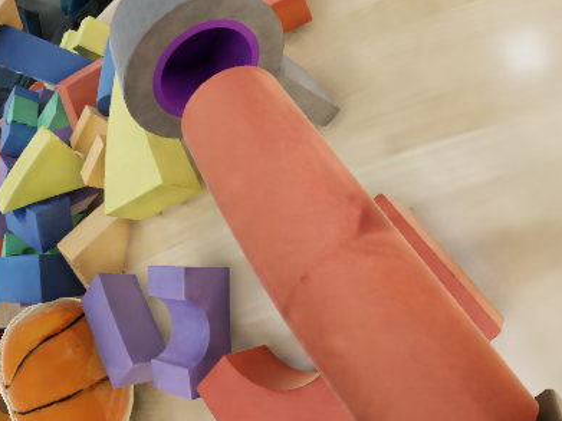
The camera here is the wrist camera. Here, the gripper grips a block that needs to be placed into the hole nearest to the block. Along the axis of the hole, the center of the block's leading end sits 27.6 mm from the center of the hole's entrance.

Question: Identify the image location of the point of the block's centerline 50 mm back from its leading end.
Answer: [297, 214]
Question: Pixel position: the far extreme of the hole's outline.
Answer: [225, 100]
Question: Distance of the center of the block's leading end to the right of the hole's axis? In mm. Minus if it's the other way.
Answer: 0
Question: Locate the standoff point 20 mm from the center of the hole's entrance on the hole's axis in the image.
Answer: [224, 99]
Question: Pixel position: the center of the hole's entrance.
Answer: [207, 71]
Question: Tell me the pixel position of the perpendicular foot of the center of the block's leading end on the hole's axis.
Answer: [232, 111]
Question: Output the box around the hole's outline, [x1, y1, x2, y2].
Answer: [160, 27, 251, 111]
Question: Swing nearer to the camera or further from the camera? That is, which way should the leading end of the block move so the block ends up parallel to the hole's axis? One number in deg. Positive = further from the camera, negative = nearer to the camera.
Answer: -3
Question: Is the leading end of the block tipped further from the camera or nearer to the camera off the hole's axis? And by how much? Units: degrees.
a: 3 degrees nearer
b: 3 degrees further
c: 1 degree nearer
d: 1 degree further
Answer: b
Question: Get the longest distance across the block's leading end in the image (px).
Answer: 109 px
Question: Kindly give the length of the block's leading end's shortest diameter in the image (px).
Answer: 76 px
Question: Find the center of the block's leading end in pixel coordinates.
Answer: [231, 112]
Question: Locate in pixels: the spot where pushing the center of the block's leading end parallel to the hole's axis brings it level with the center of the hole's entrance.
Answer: [206, 71]
